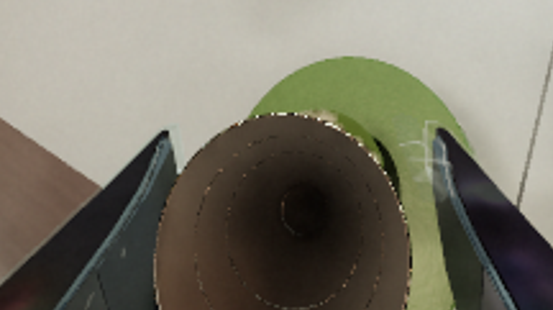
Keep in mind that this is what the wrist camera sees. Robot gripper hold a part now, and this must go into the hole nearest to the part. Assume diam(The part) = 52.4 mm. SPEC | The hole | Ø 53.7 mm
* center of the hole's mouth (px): (340, 190)
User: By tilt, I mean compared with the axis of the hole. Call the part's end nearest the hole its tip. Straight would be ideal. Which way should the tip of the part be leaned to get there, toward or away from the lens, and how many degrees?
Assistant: Toward the lens, 19°
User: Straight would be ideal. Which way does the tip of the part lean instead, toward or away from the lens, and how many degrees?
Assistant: Away from the lens, 19°
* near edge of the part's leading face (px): (385, 197)
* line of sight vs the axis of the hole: 19 degrees
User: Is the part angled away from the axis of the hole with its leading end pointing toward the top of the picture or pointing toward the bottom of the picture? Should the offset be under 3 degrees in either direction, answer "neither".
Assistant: up
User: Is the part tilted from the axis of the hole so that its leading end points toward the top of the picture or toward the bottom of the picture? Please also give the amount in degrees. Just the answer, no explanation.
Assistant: up, 6 degrees
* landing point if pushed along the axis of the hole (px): (342, 187)
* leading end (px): (319, 179)
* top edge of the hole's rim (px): (354, 126)
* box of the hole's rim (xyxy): [284, 125, 400, 263]
